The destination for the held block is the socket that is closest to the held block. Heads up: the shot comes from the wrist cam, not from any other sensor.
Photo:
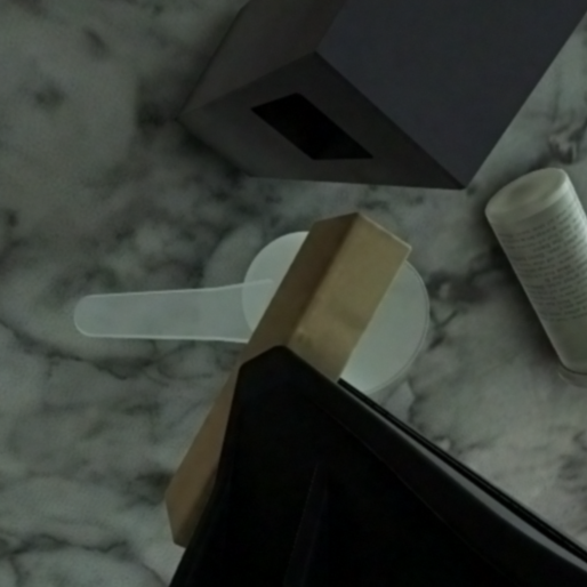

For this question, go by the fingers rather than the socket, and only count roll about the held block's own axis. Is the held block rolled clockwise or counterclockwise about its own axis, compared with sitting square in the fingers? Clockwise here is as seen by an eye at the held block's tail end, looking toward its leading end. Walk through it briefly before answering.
Across its leading end, its midline runs from (334, 214) to (386, 249)
Square in the fingers, that would run from (339, 214) to (380, 248)
So it's rolled about 18° counterclockwise
Answer: counterclockwise

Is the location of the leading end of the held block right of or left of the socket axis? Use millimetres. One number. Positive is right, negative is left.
20.1

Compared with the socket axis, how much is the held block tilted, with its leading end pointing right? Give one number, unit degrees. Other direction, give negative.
-4

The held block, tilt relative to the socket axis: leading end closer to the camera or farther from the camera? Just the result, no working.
farther

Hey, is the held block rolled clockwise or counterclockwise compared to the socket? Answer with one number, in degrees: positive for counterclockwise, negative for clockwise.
8

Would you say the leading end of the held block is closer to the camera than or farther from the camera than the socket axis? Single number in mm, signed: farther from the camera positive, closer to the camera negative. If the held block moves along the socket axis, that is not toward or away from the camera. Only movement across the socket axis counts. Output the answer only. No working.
15.3

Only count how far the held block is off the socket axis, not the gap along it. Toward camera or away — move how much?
15.3 mm toward the camera.

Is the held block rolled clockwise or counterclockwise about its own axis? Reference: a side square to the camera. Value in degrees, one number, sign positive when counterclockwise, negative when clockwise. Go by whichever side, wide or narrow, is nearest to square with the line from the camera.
-20
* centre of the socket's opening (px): (306, 131)
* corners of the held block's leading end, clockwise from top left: (314, 219), (358, 209), (414, 247), (362, 250)
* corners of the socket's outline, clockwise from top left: (249, 108), (298, 92), (375, 158), (312, 160)
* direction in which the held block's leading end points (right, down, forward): [0.48, -0.87, -0.04]
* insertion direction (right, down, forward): [0.54, -0.83, -0.13]
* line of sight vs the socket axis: 75 degrees
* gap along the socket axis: 7.2 mm
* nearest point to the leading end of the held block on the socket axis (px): (285, 164)
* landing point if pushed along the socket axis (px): (379, 203)
